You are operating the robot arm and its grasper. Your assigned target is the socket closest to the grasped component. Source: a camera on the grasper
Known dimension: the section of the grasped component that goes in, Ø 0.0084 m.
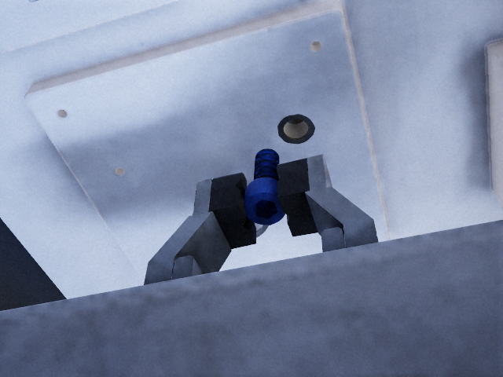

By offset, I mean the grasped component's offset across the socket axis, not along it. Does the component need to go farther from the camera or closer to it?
Closer to the camera, by 3.3 mm.
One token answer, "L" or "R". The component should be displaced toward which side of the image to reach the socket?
R
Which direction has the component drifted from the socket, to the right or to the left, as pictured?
It has drifted to the left.
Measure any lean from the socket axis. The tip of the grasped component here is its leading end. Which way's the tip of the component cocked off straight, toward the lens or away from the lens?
Away
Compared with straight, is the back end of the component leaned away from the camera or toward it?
Toward the camera
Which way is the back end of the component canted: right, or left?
It's canted left.
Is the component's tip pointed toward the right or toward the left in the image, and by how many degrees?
Toward the right, 2°
